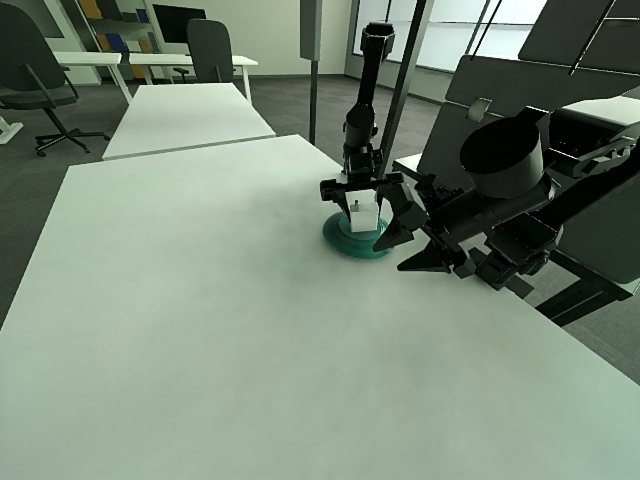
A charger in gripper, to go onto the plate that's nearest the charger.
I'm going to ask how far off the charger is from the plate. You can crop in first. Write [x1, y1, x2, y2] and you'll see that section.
[310, 180, 420, 290]
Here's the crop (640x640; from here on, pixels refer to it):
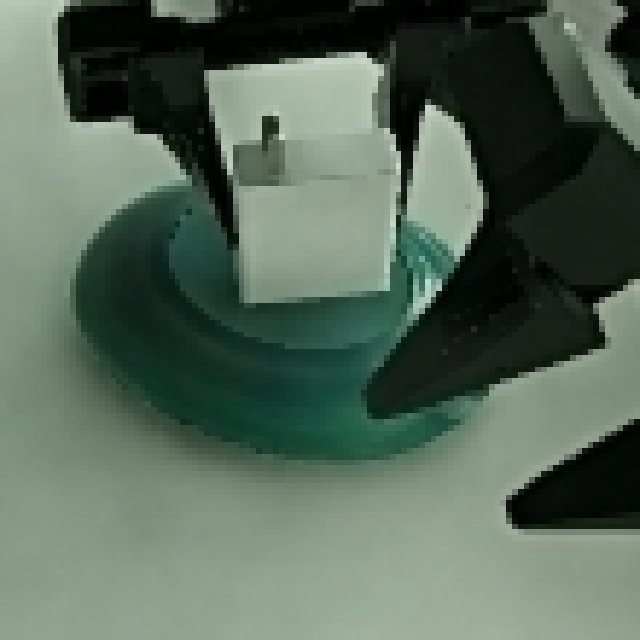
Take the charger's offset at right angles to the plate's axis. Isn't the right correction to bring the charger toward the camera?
No
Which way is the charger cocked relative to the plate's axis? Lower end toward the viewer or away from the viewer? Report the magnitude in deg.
Away, 6.6°
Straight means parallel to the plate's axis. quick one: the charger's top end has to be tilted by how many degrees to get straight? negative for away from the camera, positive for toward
-6.6°
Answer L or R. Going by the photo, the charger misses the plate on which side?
R
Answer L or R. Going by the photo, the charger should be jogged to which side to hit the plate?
L
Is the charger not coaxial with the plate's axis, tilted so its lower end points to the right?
Yes
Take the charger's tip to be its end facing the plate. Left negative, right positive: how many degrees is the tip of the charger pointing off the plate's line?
8.7°
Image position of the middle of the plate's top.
(286, 264)
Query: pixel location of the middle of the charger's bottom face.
(309, 276)
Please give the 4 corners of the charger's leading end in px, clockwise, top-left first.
(233, 260), (377, 246), (389, 292), (240, 305)
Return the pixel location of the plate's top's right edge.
(422, 297)
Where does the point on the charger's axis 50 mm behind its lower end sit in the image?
(314, 181)
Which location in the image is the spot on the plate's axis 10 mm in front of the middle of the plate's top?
(291, 246)
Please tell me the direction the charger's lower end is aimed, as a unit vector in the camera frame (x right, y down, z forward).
[0.12, 0.66, 0.74]
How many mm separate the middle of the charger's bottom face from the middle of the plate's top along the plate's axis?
Unclear at this size: probably 0 to 25 mm. A closer look would settle it.
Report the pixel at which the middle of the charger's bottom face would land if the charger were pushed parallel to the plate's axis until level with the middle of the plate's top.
(305, 292)
